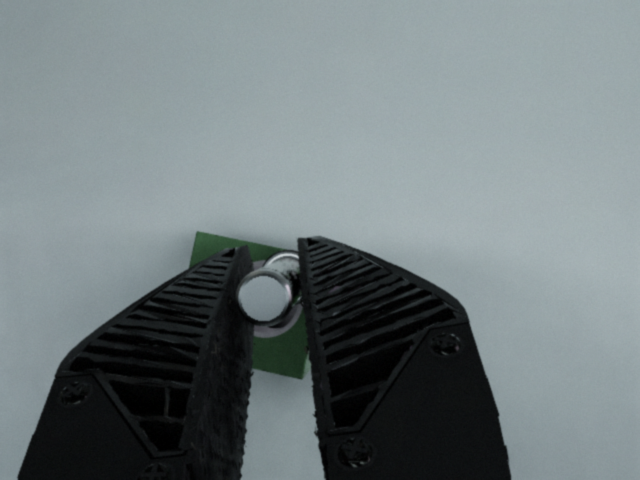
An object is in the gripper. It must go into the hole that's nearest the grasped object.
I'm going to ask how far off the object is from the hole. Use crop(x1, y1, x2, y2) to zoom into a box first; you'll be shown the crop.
crop(190, 170, 410, 390)
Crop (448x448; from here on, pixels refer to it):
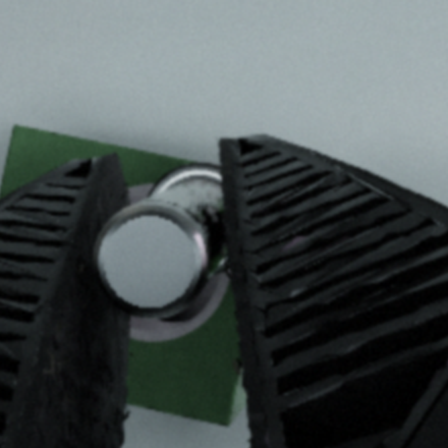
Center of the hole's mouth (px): (153, 262)
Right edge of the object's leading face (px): (257, 218)
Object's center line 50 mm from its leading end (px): (159, 254)
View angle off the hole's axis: 10 degrees
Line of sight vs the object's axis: 6 degrees
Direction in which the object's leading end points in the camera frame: [0.03, -0.01, 1.00]

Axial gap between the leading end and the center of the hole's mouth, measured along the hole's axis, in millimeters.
Hard to tell when looking along the axis: roughly 0 to 14 mm. A side view would help.
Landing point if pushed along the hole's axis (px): (203, 218)

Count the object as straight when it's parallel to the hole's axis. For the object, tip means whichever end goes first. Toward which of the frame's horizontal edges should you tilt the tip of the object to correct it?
Toward the bottom edge

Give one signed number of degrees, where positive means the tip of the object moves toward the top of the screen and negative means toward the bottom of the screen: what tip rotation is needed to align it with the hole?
-4

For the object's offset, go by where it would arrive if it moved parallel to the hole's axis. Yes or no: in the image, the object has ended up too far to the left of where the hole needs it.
No

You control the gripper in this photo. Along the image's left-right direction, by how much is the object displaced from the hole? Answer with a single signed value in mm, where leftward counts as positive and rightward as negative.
-7 mm

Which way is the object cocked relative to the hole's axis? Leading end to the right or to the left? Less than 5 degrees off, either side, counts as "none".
none

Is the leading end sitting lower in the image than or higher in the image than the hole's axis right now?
Higher

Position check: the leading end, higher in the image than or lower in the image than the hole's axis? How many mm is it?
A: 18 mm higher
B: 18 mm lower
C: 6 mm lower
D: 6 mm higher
D
